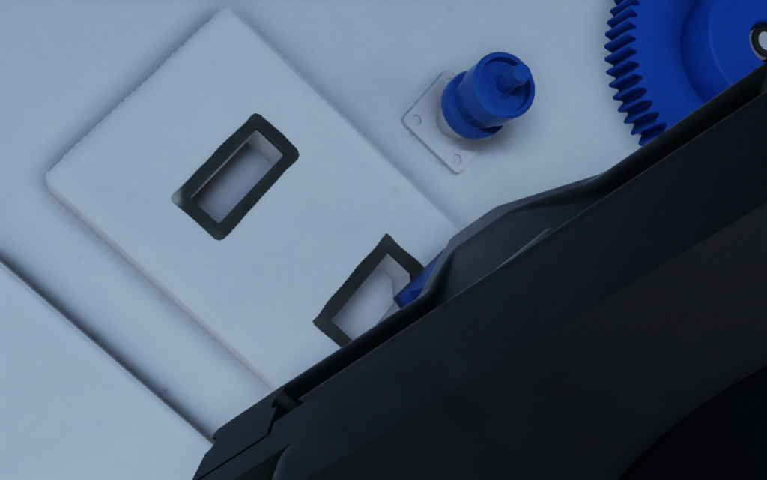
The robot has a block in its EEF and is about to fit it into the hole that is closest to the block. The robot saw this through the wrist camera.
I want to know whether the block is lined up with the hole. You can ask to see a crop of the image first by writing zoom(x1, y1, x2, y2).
zoom(280, 180, 530, 430)
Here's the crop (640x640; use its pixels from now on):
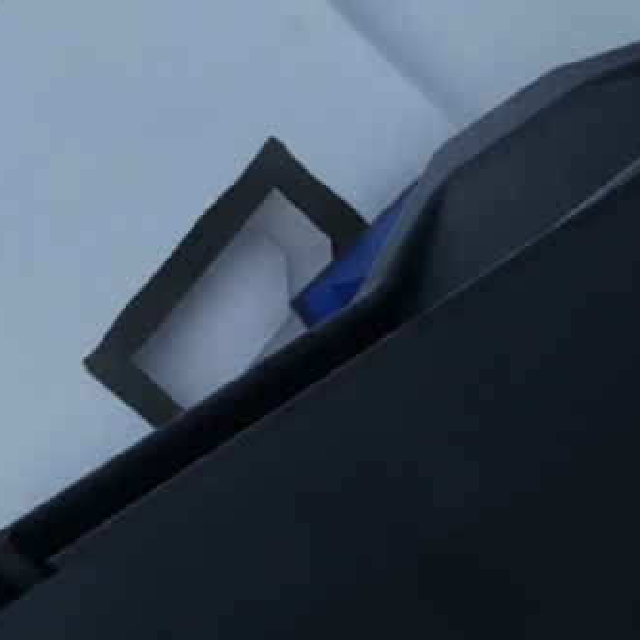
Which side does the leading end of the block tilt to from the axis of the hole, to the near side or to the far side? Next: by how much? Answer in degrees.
near side, 11°
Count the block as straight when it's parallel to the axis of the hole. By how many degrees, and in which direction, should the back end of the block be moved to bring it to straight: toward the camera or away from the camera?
11°, toward the camera
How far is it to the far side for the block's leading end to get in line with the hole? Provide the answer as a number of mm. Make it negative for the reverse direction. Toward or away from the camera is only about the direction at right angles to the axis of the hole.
-10.0
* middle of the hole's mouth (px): x=250, y=315
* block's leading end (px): x=385, y=277
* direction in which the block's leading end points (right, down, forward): [-0.52, 0.16, 0.84]
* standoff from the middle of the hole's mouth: 4.3 mm
